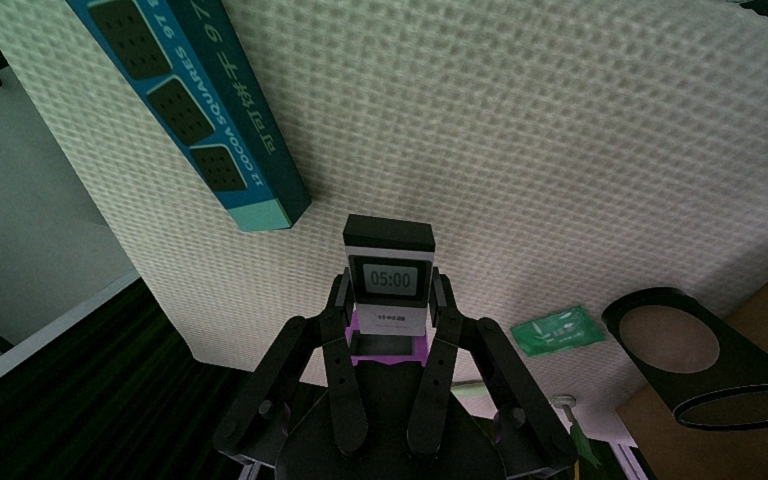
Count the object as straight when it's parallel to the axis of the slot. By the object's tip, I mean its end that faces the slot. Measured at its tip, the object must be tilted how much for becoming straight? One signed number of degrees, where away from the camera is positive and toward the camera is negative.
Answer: -6°

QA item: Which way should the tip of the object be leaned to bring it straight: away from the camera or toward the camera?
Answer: The tip should be leaned 6° toward the camera.

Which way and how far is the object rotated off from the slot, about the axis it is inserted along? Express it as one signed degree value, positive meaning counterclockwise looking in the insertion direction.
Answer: +2°

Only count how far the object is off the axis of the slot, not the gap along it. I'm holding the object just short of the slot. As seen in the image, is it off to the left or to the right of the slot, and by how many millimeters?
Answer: To the right, 15.1 mm

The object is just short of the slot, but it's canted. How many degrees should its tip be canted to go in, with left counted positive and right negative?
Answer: -10°

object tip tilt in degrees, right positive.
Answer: -10
